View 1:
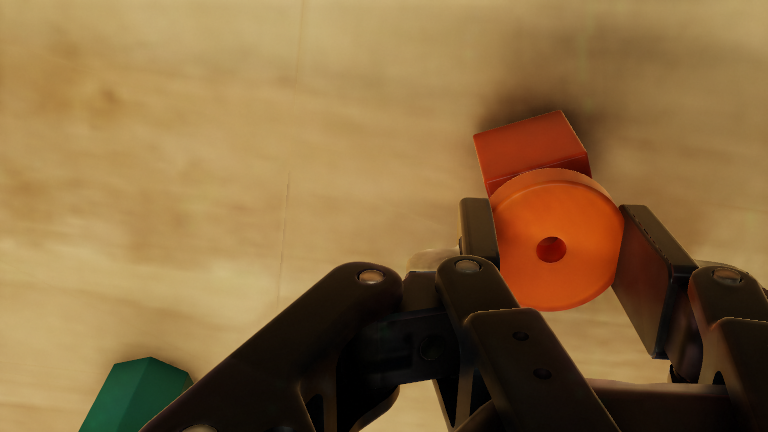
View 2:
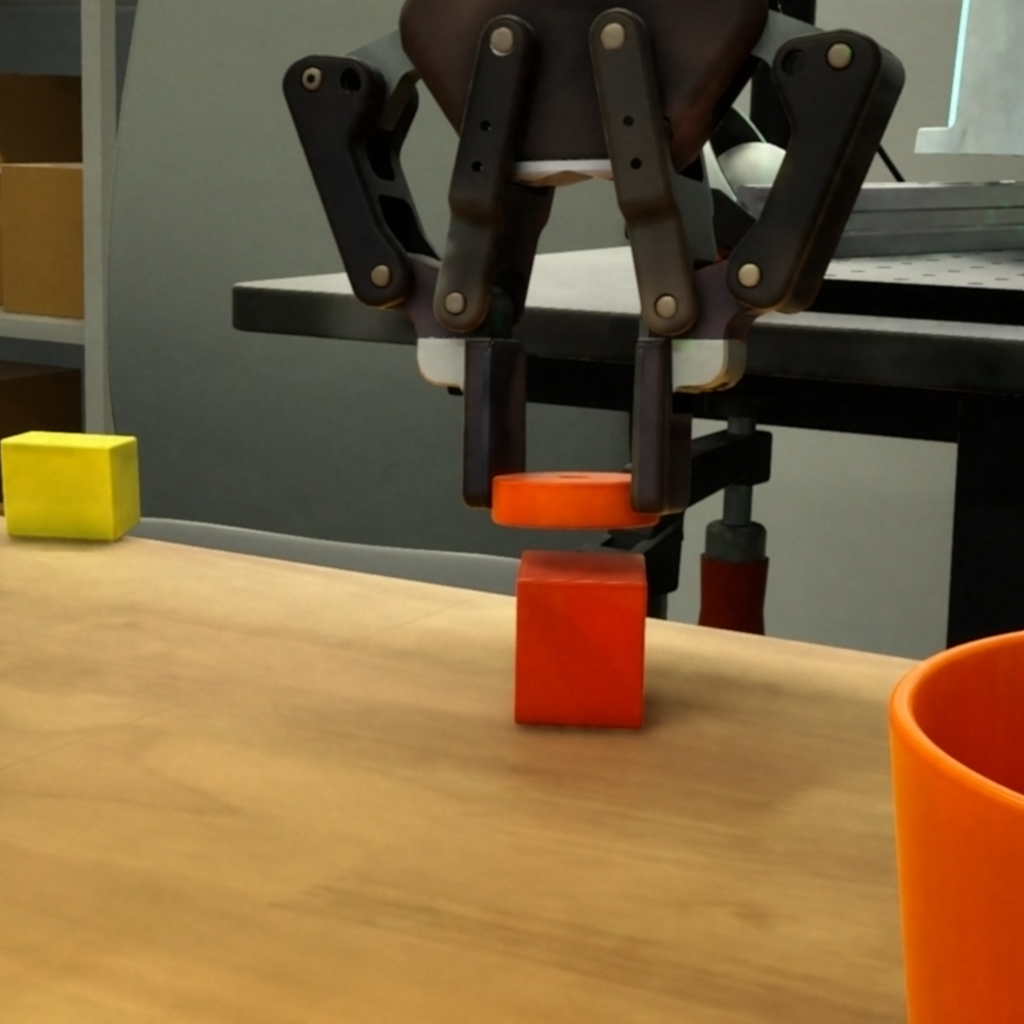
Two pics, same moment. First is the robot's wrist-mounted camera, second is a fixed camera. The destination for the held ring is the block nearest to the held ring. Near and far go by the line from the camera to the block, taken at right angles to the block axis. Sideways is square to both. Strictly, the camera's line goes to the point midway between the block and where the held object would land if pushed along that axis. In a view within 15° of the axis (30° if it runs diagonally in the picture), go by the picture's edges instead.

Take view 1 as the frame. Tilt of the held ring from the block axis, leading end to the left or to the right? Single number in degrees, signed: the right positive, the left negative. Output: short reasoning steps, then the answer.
Leading end at (546, 233)
10 mm back along its center line: (553, 250)
If it were straight, that would be at (555, 253)
The difference has a component of 0.5 px to the left
At about 4.1 px/mm, that's 0.5 / 4.1 = 0.1 mm
Its rear end leans asin(0.1 / 10) = 1° that way, so its leading end points to the right
Final answer: +1

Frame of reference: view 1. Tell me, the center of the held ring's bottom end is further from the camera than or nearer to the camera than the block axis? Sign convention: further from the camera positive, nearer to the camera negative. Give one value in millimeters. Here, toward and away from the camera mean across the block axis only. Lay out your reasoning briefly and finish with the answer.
View 1: leading end at (546, 233), block at (547, 218)
View 2: leading end at (575, 522), block at (582, 565)
Let g be the gap along the axis, d the offset away from view 1's camera, and s the offset to the right in view 1
s ≈ -1.7 mm
In view 1 it looks 3.6 mm out along the axis: 0.54 g + 0.84 d + 0.01 s = 3.6
In view 2 it looks 9.4 mm out along the axis: 0.98 g - 0.21 d + 0.02 s = 9.4
Solving: g = 9.3 mm, d = -1.7 mm
Final answer: -1.7

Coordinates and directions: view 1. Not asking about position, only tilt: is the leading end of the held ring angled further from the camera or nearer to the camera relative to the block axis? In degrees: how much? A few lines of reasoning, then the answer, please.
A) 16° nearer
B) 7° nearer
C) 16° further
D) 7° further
If it were straight, the held ring would be seen about 34° from end-on
It's seen about 27° from end-on
Its rear end leans 34 - 27 = 7° nearer to the camera, so its leading end points further from the camera
Final answer: D
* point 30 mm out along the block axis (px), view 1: (574, 281)
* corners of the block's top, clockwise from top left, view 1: (483, 182), (588, 151), (608, 251), (511, 277)
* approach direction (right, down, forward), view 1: [0.01, -0.50, 0.87]
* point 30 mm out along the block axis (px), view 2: (587, 431)
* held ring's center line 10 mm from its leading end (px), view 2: (576, 477)
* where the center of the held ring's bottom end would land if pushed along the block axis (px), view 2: (574, 563)
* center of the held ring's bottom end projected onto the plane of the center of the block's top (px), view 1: (539, 215)
